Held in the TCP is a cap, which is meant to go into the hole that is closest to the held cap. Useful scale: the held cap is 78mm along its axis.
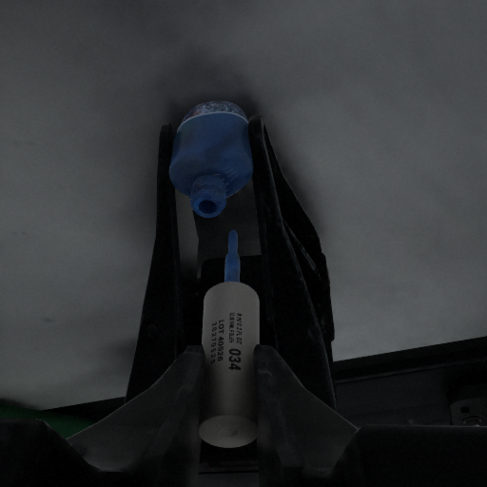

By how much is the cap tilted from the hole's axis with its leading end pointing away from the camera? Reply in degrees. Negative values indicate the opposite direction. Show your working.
Leading end at [233, 231]
50 mm back along its center line: [230, 341]
If it were straight, that would be at [229, 355]
The difference has a component of 12.6 px closer to the camera
At about 1.9 px/mm, that's 12.6 / 1.9 = 6.6 mm
Its back end leans asin(6.6 / 50) = 8° that way, so its leading end points farther from the camera
Answer: 8

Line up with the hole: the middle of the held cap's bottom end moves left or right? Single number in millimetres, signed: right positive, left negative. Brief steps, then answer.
Leading end at [233, 231], hole at [207, 207]
Gap along the axis ≈ 5.8 mm
Pushed straight in, it lands at [233, 219]
Its miss has a component of 26.6 px right
Scale that way ≈ 2.82 px/mm
Offset = 26.6 / 2.82 = 9.4 mm
Answer: -9.4

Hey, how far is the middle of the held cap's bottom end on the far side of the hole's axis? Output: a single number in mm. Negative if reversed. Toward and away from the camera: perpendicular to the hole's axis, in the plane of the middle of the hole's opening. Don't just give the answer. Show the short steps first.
Leading end at [233, 231], hole at [207, 207]
Gap along the axis ≈ 5.8 mm
Pushed straight in, it lands at [233, 219]
Its miss has a component of 11.2 px farther from the camera
Scale that way ≈ 2.04 px/mm
Offset = 11.2 / 2.04 = 5.5 mm
Answer: 5.5

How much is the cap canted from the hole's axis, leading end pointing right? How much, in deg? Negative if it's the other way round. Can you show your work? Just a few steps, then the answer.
Leading end at [233, 231]
50 mm back along its center line: [230, 341]
If it were straight, that would be at [229, 355]
The difference has a component of 0.5 px left
At about 3.53 px/mm, that's 0.5 / 3.53 = 0.1 mm
Its back end leans asin(0.1 / 50) = 0° that way
Answer: 0
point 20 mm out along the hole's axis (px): [204, 249]
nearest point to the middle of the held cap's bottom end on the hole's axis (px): [206, 218]
